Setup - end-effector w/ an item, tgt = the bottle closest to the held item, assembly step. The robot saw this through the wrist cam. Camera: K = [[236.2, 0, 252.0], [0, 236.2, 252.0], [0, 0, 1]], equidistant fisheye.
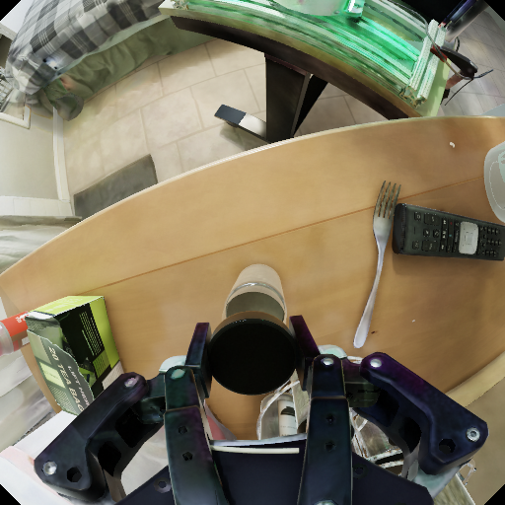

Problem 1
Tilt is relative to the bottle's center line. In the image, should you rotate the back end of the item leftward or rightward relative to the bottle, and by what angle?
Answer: Leftward, 4.2°
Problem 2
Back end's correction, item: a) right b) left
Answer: b
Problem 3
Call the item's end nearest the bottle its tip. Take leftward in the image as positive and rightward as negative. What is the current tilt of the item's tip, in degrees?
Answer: 4.2°
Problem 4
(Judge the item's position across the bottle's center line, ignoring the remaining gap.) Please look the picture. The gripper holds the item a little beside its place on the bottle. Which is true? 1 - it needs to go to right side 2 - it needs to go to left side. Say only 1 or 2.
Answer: 2
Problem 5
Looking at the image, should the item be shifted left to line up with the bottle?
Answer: Yes
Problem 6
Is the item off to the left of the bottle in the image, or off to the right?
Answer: It's off to the right.
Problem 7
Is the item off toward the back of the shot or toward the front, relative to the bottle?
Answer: Toward the back
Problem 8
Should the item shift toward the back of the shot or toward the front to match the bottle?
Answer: Toward the front
